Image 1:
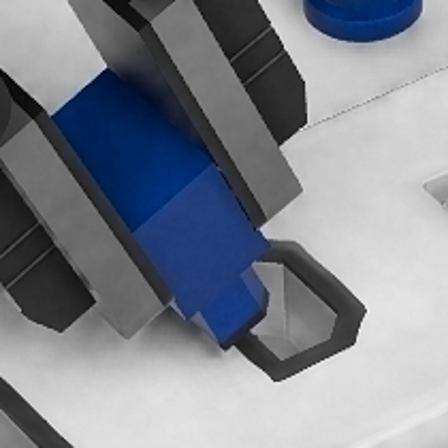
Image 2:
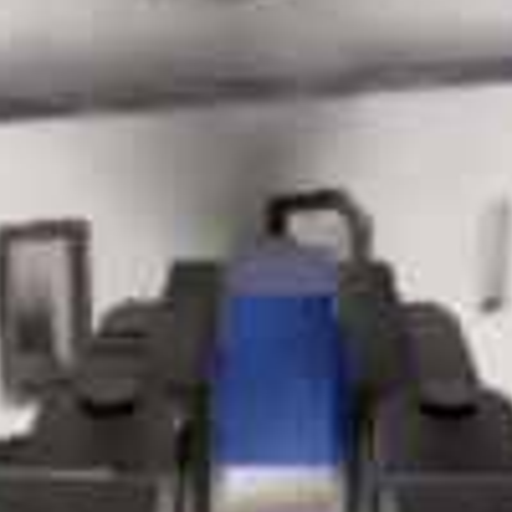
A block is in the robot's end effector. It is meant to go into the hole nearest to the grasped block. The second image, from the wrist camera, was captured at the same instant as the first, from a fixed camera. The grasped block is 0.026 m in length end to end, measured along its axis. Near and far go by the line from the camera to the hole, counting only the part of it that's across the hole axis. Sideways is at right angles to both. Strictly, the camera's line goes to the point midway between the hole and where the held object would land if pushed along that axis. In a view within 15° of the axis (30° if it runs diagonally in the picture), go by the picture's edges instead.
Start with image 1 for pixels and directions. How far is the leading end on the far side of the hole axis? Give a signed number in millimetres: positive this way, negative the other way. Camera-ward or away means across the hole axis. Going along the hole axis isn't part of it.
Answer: -3.8
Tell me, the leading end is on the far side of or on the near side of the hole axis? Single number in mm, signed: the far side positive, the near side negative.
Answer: -3.8
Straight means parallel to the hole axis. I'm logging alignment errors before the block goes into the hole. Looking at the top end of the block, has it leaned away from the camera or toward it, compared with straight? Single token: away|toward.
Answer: toward
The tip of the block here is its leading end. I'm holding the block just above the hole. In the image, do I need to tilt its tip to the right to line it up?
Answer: No
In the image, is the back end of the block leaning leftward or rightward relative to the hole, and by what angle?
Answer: Leftward, 19.7°
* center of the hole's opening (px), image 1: [273, 301]
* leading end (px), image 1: [211, 289]
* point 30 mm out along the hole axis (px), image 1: [262, 84]
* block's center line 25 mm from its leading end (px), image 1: [123, 156]
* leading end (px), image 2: [281, 297]
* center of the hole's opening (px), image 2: [320, 278]
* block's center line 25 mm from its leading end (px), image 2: [279, 378]
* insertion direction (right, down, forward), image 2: [-0.37, -0.18, 0.91]
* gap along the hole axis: 5.2 mm
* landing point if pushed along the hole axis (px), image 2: [265, 283]
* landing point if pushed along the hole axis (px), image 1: [213, 326]
